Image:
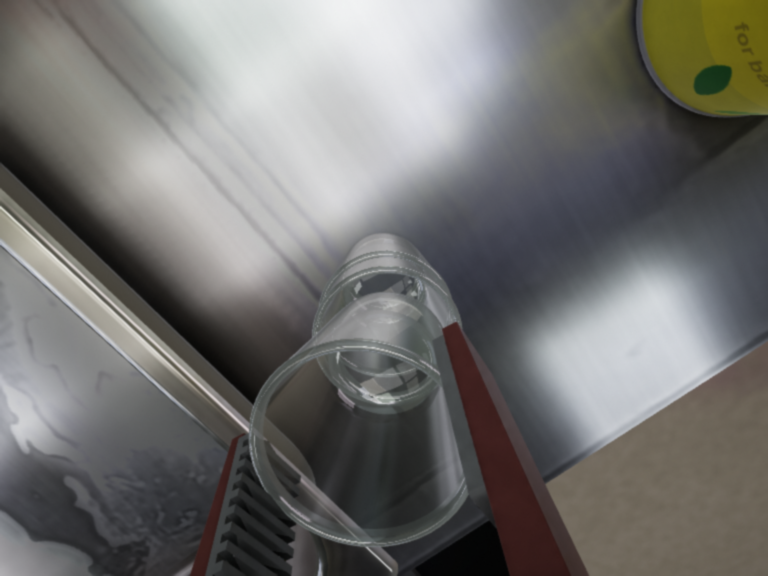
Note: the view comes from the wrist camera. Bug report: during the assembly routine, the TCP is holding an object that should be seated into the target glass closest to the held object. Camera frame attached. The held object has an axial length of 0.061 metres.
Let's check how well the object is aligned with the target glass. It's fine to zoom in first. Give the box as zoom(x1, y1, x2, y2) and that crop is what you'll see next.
zoom(230, 240, 520, 530)
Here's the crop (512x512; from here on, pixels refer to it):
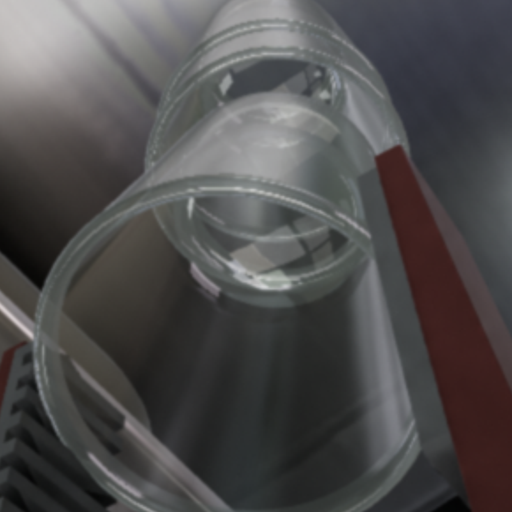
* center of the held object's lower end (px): (278,189)
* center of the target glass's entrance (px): (278,176)
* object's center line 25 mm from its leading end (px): (263,249)
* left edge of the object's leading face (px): (175,191)
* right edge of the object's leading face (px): (384,188)
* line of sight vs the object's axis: 24°
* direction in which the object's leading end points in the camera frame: [0.11, -0.28, 0.95]
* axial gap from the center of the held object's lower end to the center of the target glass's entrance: 4.3 mm
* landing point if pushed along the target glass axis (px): (277,180)
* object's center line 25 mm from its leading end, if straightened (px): (282,256)
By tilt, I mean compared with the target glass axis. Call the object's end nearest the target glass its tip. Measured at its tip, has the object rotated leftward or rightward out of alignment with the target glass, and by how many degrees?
Rightward, 7°
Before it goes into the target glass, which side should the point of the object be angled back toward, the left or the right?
It should be angled back toward the left.
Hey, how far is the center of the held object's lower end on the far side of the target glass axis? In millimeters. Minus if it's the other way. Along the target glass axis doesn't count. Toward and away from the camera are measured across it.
+0.7
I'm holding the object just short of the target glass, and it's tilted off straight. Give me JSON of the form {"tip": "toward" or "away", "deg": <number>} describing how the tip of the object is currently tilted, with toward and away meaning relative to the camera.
{"tip": "away", "deg": 3}
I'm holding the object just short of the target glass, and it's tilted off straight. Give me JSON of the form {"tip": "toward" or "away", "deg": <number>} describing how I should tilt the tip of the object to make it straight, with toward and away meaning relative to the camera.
{"tip": "toward", "deg": 3}
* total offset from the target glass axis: 0.8 mm
